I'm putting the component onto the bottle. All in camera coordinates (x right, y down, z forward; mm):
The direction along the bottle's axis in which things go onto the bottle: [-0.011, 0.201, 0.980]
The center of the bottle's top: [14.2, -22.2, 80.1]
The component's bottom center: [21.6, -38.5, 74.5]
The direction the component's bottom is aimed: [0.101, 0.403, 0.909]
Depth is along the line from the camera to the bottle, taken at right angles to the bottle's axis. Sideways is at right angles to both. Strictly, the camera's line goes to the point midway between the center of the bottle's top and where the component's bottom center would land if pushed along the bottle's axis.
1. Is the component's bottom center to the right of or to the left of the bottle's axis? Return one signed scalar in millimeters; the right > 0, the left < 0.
1.1

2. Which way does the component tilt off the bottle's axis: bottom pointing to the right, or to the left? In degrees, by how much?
right, 11 degrees

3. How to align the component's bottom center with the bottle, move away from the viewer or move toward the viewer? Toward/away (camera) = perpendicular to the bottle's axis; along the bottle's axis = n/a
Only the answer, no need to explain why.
toward

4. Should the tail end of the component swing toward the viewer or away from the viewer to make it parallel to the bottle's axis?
toward
